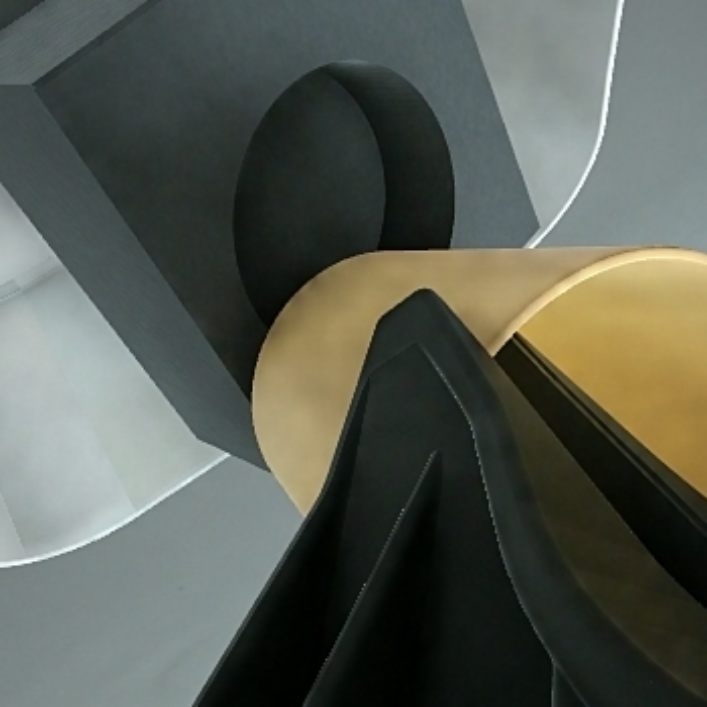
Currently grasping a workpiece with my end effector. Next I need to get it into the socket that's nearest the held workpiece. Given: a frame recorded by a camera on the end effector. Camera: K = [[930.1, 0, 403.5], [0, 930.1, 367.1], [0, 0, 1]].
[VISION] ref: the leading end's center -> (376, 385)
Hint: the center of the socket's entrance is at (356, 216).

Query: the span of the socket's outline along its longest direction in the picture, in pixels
302

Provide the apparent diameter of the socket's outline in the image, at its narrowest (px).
220

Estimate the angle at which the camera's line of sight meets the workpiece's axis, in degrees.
33

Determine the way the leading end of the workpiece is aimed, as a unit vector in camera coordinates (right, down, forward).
[-0.51, -0.22, 0.83]

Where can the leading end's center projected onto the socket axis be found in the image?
(399, 223)

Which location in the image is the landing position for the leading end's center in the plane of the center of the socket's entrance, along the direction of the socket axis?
(335, 372)

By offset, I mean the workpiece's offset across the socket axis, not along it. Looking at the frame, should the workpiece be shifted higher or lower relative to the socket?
Higher

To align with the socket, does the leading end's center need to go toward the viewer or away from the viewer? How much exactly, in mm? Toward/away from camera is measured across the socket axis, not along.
4.4 mm toward

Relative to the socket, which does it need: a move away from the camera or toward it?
toward

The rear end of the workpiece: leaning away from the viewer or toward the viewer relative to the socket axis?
toward
